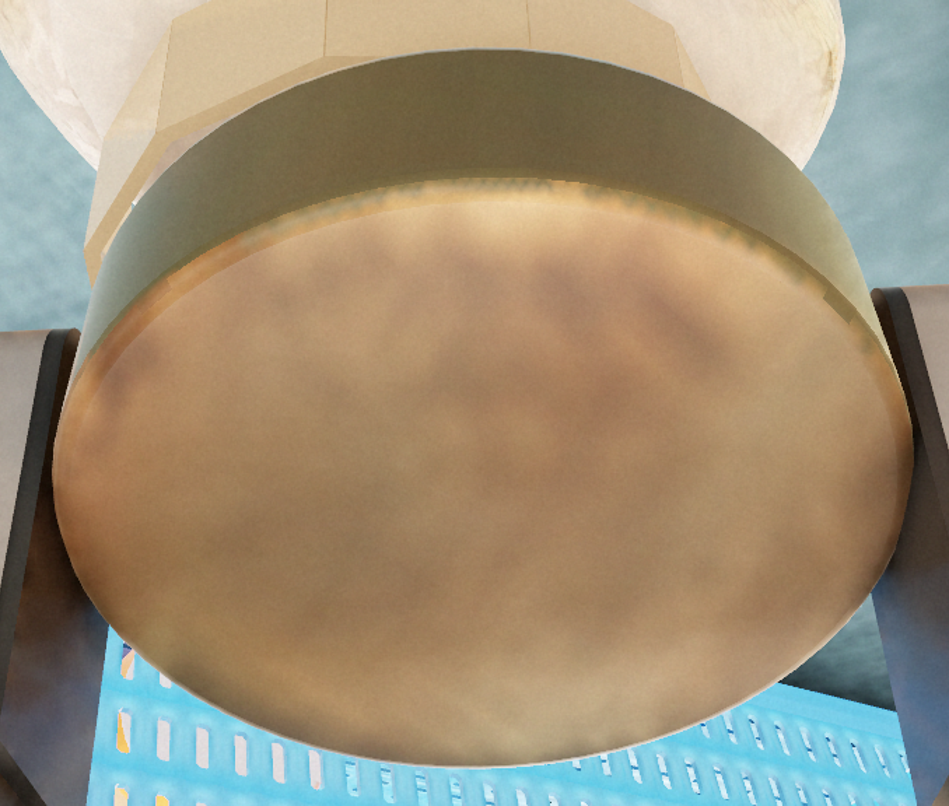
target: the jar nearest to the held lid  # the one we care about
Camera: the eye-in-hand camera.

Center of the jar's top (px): (419, 313)
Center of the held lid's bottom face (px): (475, 383)
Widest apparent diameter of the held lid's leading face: 779 px
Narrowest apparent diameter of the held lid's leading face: 580 px
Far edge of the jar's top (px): (427, 499)
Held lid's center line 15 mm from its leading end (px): (480, 512)
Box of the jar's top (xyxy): [86, 53, 749, 497]
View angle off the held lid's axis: 42°
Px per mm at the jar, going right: 11.2
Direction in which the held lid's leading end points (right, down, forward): [0.00, -0.68, 0.73]
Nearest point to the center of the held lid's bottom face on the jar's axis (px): (420, 386)
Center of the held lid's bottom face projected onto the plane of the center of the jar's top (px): (472, 311)

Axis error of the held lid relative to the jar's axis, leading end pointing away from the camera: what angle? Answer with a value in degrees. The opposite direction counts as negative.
9

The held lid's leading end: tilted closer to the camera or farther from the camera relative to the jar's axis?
Farther

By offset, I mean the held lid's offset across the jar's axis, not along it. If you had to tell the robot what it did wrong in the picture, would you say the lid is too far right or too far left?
I'd say it's too far right.

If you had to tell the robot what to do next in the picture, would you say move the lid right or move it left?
I'd say move it left.

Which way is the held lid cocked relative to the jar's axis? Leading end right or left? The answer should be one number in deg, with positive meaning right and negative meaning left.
0

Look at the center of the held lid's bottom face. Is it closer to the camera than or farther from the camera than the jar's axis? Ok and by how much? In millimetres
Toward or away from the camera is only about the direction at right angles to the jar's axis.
Closer, 0.2 mm
